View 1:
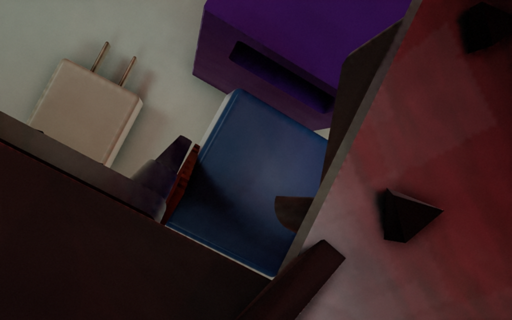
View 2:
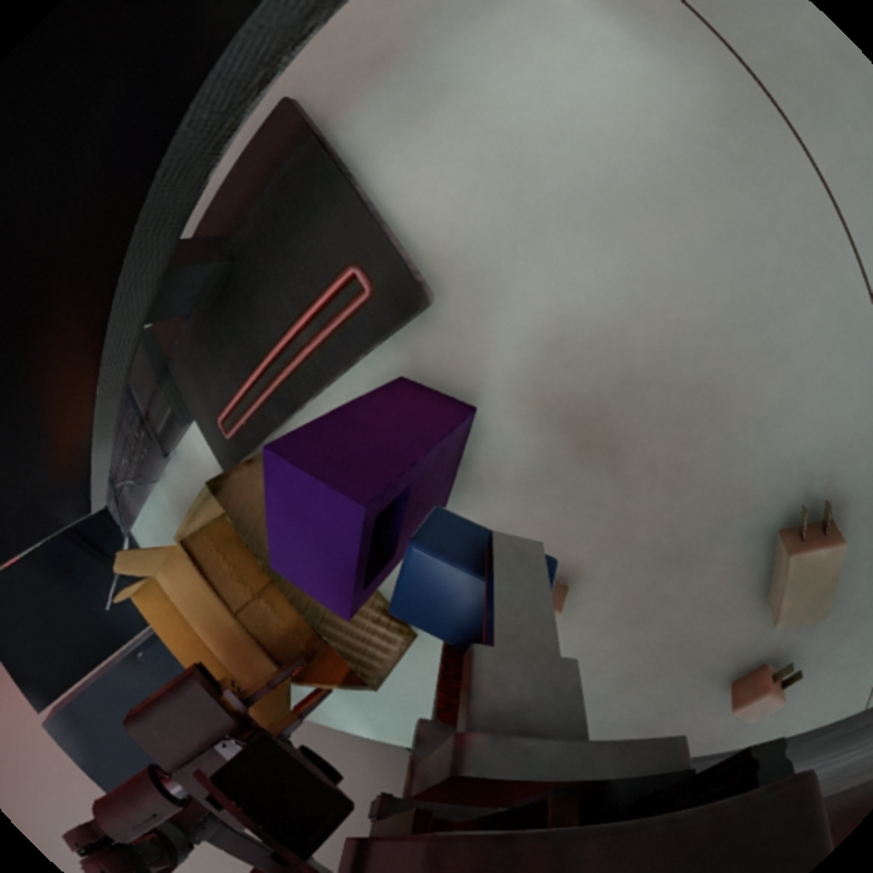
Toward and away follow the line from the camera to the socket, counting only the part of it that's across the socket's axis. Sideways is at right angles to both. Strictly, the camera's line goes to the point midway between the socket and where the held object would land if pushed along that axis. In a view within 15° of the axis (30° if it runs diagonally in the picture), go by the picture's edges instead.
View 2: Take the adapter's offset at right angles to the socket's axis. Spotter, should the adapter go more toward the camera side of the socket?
No
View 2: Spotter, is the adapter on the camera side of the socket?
Yes
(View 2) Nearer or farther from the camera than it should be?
nearer
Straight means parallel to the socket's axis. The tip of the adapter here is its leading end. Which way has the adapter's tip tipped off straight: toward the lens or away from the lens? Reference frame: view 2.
Toward the lens, by 3°.
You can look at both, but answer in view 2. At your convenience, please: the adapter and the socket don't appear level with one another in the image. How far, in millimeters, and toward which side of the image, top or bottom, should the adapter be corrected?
Toward the top, 2.2 mm
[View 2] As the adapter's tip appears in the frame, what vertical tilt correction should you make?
Tip tilted up
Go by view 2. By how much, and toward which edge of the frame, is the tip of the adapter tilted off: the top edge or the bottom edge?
2° toward the bottom edge
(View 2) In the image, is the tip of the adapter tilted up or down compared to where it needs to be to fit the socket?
down
